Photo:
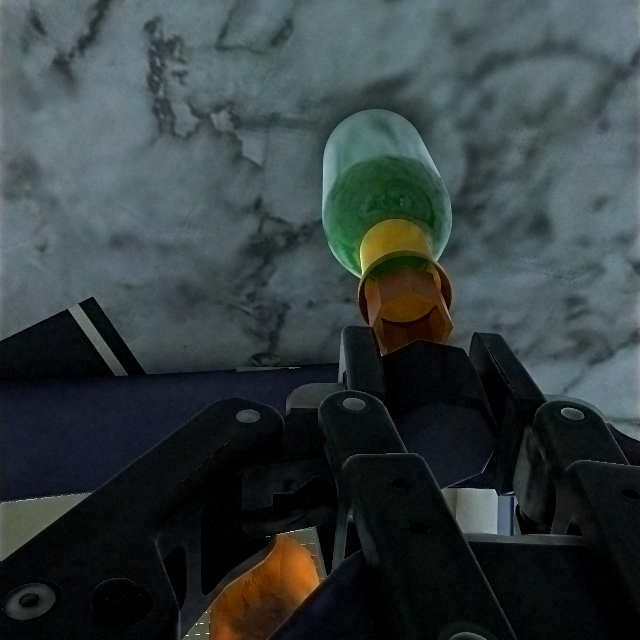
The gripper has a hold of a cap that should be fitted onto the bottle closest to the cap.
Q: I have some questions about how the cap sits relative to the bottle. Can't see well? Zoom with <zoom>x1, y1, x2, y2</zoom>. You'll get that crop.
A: <zoom>280, 230, 560, 510</zoom>
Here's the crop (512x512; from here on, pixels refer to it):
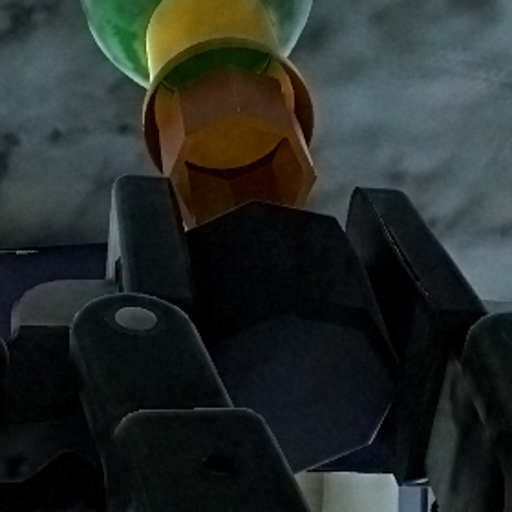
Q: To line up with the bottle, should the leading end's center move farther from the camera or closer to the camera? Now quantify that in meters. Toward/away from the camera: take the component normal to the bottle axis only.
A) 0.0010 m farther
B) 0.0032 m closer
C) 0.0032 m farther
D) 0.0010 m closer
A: A
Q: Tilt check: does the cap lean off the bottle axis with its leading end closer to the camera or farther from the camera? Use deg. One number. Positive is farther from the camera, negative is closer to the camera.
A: -4
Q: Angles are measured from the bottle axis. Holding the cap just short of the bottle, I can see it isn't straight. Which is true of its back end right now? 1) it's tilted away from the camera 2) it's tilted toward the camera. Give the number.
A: 1
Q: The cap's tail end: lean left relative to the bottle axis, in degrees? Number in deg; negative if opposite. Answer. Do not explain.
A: -1
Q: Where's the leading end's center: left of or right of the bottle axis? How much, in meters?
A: Left, 0.0006 m
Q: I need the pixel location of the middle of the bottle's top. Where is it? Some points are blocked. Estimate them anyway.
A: [241, 181]
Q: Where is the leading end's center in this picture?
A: [259, 282]
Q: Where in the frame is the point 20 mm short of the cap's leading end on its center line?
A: [284, 388]
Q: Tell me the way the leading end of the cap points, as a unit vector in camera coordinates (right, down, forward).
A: [-0.02, -0.52, 0.85]
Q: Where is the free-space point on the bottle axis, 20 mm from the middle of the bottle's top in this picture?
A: [257, 253]
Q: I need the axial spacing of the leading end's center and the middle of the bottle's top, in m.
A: 0.0283 m
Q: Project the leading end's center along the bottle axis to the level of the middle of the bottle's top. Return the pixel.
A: [235, 176]
